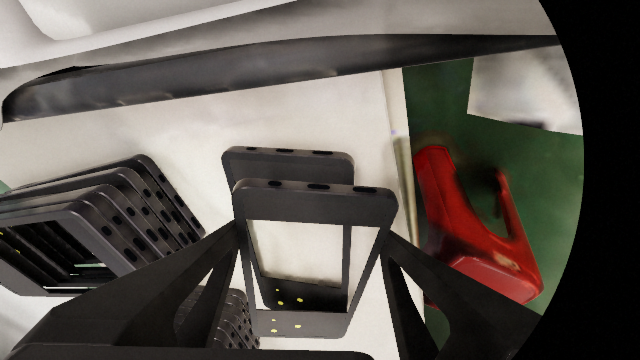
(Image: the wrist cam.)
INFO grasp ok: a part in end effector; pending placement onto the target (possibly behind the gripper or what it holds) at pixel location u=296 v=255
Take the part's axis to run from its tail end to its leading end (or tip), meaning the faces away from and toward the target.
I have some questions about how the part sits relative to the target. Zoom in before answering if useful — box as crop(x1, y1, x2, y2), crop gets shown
crop(170, 40, 490, 360)
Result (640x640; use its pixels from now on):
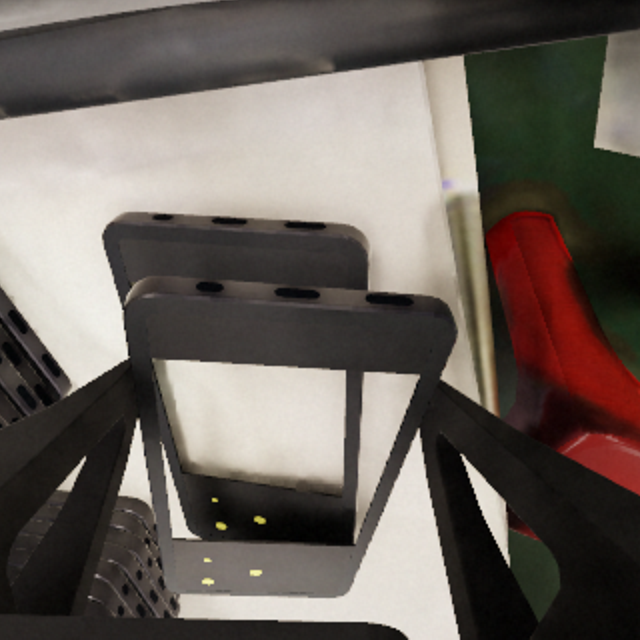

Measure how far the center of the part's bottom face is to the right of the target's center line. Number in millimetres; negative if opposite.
+10.6

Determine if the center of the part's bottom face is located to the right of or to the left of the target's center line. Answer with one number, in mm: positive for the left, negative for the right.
-10.6

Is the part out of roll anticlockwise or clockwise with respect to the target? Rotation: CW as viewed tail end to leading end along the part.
clockwise

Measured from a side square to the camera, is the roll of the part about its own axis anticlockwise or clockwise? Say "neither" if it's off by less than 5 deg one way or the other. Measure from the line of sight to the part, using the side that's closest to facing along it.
neither

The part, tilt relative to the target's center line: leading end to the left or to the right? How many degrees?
left, 12 deg

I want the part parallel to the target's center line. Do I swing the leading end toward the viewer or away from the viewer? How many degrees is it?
away, 1 deg

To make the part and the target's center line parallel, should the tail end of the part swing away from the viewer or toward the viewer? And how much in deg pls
toward, 1 deg
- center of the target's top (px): (252, 431)
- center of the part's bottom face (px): (271, 477)
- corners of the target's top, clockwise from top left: (92, 218), (372, 235), (353, 566), (188, 537)
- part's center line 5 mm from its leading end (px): (271, 491)
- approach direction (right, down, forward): [0.18, -0.56, 0.81]
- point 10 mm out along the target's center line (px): (244, 455)
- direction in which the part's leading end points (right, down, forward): [-0.01, -0.62, 0.78]
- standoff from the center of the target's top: 15.6 mm
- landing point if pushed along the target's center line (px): (282, 438)
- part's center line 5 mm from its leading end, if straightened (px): (268, 491)
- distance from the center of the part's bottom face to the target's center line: 10.7 mm
